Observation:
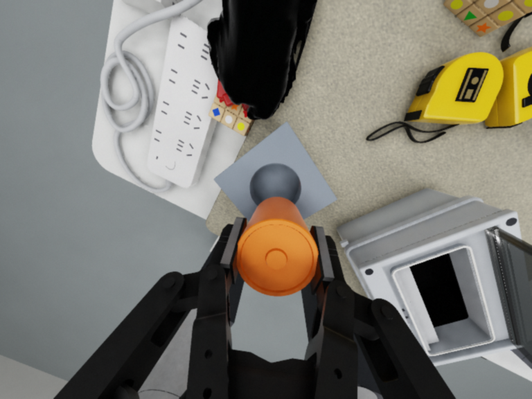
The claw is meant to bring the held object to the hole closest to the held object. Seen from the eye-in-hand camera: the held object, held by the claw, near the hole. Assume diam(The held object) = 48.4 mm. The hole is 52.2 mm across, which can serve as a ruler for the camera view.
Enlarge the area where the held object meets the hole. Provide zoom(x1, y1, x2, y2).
zoom(170, 130, 410, 370)
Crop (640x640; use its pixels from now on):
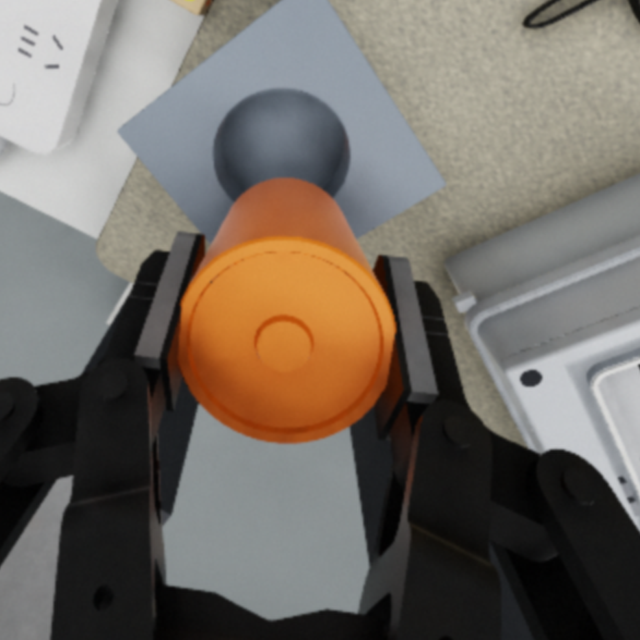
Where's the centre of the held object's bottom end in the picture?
[285, 239]
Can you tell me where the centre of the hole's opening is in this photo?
[280, 157]
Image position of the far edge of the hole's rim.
[277, 220]
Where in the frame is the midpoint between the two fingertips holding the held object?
[287, 280]
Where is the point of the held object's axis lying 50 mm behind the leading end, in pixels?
[284, 289]
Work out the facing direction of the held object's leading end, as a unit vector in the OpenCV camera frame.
[0.06, -0.17, 0.98]
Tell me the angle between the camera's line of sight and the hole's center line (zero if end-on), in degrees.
16°
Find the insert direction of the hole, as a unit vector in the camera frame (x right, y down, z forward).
[0.07, -0.34, 0.94]
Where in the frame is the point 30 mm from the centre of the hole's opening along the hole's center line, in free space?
[278, 183]
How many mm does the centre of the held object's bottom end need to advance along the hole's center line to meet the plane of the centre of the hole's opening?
Unclear at this size: about 0 to 14 mm. A closer look would help.
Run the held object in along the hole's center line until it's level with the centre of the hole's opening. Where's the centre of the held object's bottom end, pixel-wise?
[285, 229]
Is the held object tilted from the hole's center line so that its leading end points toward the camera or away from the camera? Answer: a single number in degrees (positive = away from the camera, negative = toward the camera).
10
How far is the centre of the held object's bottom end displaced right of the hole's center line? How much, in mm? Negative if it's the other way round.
3.2
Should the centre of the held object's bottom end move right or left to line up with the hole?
left
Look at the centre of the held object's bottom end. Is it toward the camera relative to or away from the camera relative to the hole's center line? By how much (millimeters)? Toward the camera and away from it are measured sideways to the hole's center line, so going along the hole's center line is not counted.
away, 30.1 mm
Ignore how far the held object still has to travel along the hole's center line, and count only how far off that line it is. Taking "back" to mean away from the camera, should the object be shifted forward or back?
forward
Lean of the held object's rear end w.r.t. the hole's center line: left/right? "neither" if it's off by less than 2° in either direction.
neither
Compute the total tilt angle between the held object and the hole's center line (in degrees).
10°
